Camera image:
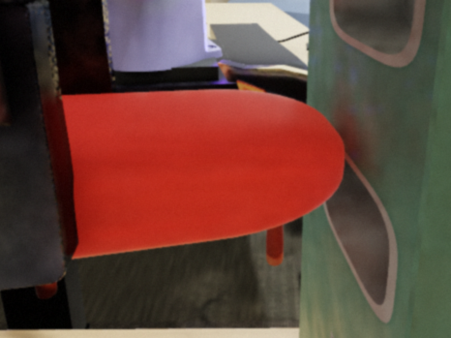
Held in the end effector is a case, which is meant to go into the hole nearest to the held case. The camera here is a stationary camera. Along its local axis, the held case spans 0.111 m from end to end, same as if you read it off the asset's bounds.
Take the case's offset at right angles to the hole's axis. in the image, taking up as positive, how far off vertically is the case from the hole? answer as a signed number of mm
+14.1 mm

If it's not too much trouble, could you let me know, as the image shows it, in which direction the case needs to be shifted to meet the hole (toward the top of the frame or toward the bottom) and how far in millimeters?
Toward the bottom of the frame, 14.1 mm

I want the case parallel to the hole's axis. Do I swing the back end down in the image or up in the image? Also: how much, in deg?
1 degree up

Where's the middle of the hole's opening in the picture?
[350, 213]

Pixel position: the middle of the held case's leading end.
[333, 144]

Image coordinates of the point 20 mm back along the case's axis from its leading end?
[235, 152]

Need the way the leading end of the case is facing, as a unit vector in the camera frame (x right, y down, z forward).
[0.98, -0.06, 0.19]

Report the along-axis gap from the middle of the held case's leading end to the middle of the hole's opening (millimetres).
2.5

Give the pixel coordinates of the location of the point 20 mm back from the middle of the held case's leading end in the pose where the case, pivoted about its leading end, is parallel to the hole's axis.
[235, 150]

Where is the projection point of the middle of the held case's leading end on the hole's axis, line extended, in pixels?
[338, 215]

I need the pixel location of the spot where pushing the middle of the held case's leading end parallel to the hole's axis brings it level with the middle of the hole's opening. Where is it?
[345, 143]
